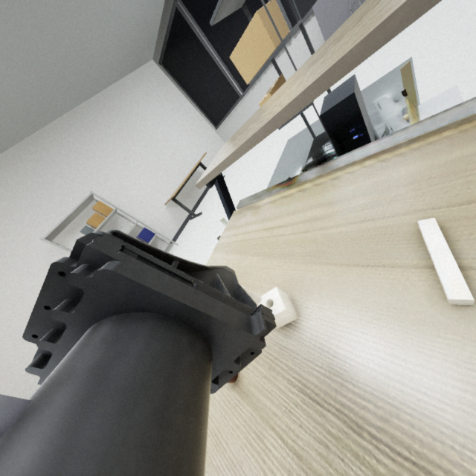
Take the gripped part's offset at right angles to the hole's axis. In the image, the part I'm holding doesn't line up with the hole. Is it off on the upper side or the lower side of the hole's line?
lower
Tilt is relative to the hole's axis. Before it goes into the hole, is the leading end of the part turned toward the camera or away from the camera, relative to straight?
toward
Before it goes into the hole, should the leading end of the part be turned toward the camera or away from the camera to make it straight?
away
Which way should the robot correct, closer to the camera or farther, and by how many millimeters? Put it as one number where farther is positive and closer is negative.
-3.0 mm
